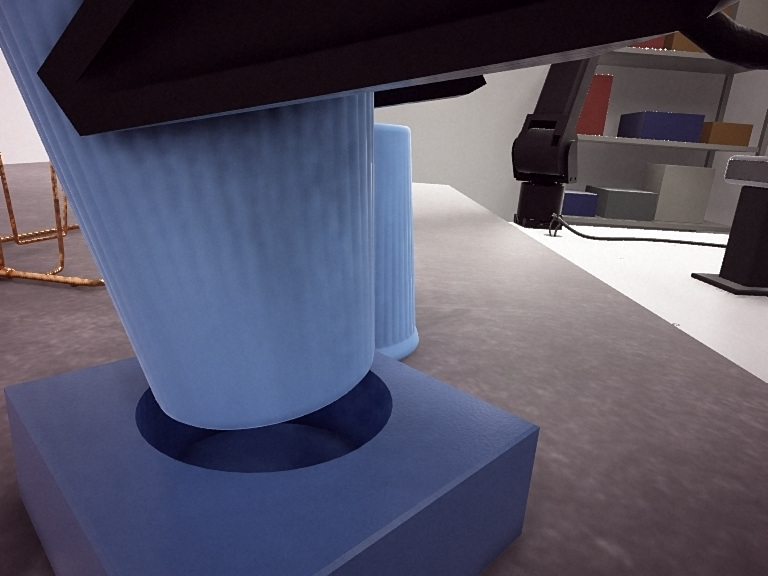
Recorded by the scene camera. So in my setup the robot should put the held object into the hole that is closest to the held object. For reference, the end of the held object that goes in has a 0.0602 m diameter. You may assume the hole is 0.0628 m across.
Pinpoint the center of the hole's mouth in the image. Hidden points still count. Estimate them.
[270, 395]
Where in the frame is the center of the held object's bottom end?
[270, 369]
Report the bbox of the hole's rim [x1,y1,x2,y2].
[135, 347, 392, 472]
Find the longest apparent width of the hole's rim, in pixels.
257 px
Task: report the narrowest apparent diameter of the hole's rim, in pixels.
124 px
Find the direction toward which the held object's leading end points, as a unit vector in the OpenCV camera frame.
[0.10, 0.94, 0.33]
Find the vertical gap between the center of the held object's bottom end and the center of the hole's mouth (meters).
0.0061 m
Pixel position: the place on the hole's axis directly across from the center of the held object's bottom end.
[271, 374]
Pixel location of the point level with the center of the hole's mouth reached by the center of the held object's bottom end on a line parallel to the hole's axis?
[270, 390]
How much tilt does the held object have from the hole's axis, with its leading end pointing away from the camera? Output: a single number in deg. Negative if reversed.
0.9
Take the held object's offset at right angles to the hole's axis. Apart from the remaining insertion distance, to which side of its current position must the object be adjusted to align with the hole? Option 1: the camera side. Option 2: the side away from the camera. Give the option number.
1
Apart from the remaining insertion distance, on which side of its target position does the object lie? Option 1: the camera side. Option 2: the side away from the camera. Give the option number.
2
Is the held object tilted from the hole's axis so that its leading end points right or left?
right
